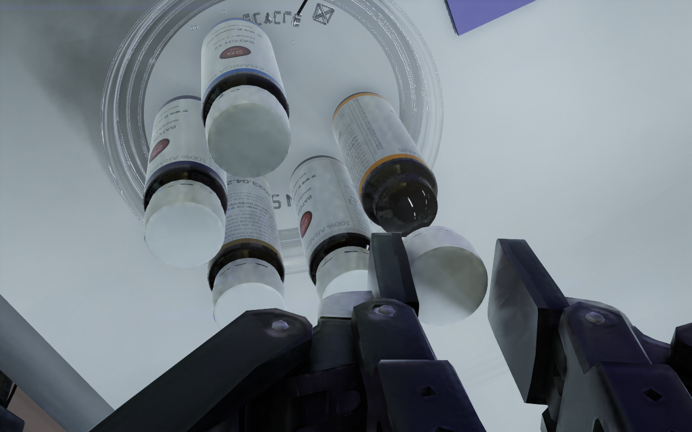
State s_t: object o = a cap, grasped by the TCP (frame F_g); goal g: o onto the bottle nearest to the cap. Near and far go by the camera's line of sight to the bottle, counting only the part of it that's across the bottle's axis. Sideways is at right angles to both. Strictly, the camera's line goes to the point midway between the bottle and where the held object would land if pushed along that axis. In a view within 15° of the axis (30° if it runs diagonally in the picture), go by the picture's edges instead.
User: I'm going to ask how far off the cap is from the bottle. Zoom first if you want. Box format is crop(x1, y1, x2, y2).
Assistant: crop(320, 160, 530, 370)
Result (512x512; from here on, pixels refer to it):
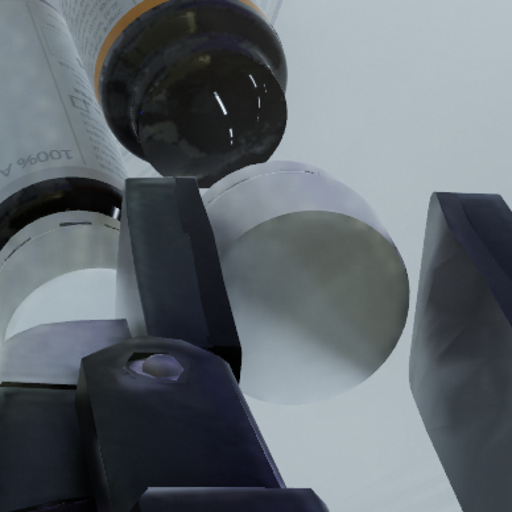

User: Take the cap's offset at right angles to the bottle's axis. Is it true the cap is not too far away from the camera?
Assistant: Yes

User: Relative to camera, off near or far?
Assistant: Near

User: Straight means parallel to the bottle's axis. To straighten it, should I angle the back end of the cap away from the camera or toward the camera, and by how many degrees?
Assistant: Away from the camera, 10.1 degrees

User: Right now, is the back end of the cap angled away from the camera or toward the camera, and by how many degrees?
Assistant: Toward the camera, 10.1 degrees
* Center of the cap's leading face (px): x=272, y=252
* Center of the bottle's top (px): x=214, y=124
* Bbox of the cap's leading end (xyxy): [173, 159, 370, 341]
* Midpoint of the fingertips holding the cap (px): x=295, y=273
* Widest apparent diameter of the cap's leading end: 200 px
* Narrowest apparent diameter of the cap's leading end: 177 px
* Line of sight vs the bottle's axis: 33.4°
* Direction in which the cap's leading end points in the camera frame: [-0.11, -0.35, 0.93]
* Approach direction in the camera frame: [-0.17, -0.50, 0.85]
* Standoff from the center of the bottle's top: 32.4 mm
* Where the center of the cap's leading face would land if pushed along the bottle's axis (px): x=197, y=102
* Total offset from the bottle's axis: 3.9 mm
